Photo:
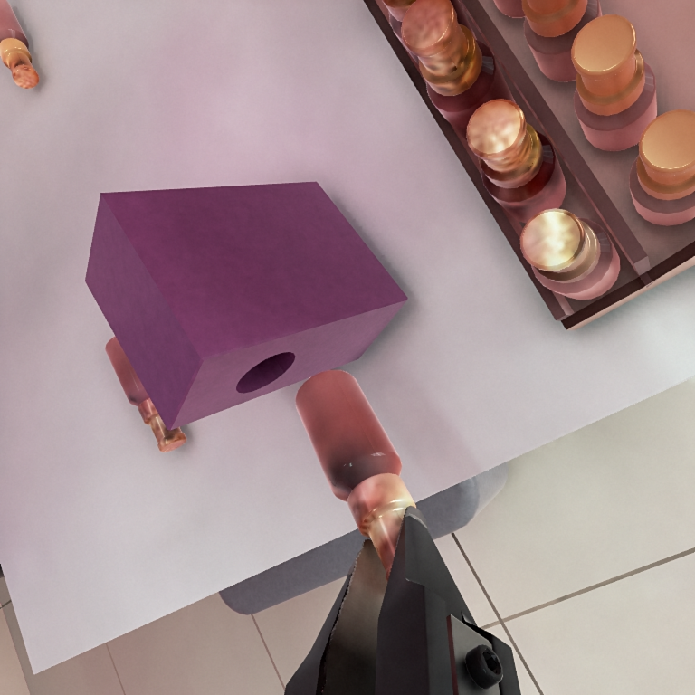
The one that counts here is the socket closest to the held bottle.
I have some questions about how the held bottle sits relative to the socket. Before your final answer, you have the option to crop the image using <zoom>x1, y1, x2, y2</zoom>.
<zoom>100, 180, 480, 560</zoom>
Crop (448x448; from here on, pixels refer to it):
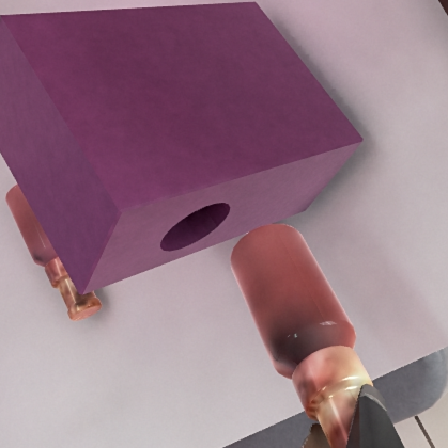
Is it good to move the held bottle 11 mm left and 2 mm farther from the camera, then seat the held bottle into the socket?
Not yet. Swing the held bottle's rear end 7 deg right and 25 deg farther from the camera, pivoting on its leading end. Then make that move, and slide it straight in.
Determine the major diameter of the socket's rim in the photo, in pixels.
80
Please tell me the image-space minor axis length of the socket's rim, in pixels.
27
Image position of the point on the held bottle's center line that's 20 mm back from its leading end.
(294, 310)
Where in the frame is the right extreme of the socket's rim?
(229, 205)
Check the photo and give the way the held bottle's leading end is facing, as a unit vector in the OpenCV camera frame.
[-0.36, -0.63, 0.68]
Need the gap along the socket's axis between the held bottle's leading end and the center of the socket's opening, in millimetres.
15
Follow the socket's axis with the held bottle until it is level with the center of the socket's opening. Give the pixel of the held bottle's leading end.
(232, 200)
